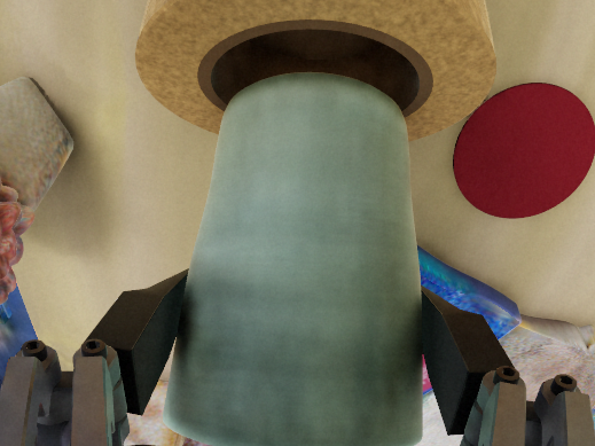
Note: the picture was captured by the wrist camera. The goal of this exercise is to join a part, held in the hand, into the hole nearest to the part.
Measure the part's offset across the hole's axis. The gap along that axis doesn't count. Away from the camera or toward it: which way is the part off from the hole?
away

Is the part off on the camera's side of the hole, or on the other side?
the other side

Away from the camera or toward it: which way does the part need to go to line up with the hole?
toward

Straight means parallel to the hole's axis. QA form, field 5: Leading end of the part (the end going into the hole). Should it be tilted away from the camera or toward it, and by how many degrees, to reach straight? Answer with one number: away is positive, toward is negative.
-4°
